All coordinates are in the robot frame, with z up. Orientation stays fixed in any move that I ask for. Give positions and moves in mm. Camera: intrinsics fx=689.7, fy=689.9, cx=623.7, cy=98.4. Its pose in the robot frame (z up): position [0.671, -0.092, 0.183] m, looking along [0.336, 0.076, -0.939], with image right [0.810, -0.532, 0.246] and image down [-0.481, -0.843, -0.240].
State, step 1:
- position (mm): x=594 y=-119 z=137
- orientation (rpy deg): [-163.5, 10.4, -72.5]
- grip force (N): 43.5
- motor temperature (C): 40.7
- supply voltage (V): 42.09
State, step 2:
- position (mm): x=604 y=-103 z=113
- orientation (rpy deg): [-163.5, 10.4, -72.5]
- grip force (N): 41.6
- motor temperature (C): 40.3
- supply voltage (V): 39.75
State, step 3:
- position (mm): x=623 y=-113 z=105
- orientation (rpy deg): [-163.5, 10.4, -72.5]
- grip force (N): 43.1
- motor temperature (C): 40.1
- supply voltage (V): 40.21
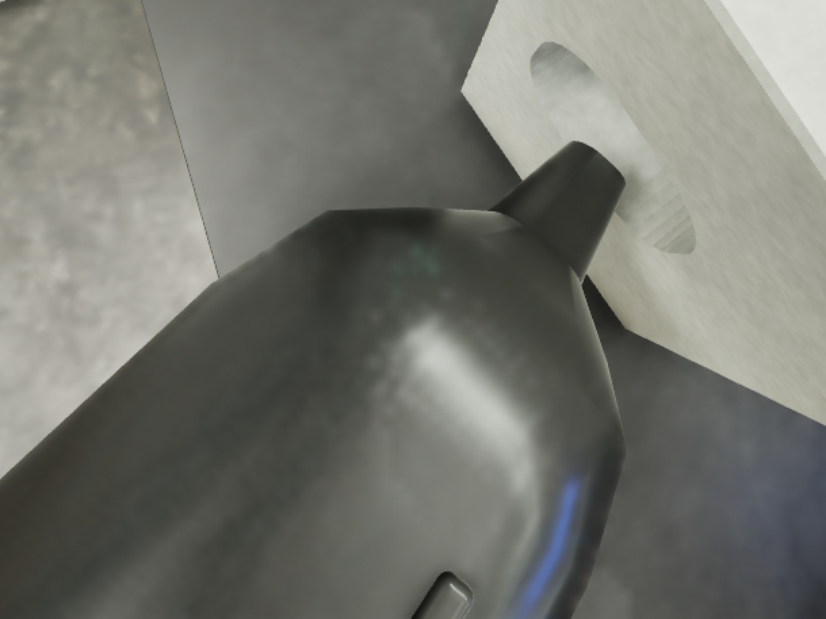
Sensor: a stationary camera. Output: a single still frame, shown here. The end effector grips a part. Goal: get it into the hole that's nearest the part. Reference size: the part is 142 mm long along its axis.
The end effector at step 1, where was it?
x=594 y=-119 z=137
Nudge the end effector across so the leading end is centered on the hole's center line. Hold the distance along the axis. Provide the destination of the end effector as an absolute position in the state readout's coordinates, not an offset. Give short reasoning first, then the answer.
Now at x=623 y=-113 z=105
Move by x=0 y=1 z=0
x: 623 + 0 = 623
y: -113 + 1 = -112
z: 105 + 0 = 105
Final answer: x=623 y=-112 z=105
